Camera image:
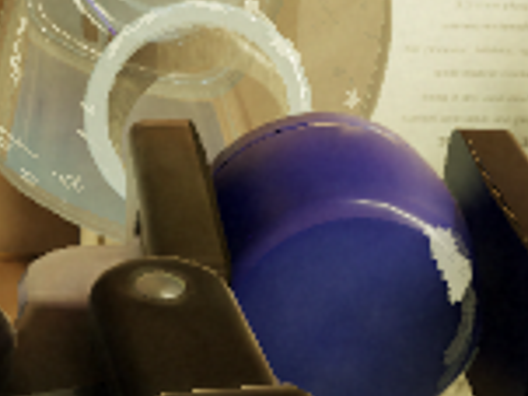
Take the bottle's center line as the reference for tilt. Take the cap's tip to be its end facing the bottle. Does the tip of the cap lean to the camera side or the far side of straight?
It leans to the camera side, by 9°.

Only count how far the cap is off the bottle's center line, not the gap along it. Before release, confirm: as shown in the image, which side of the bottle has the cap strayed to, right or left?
Right
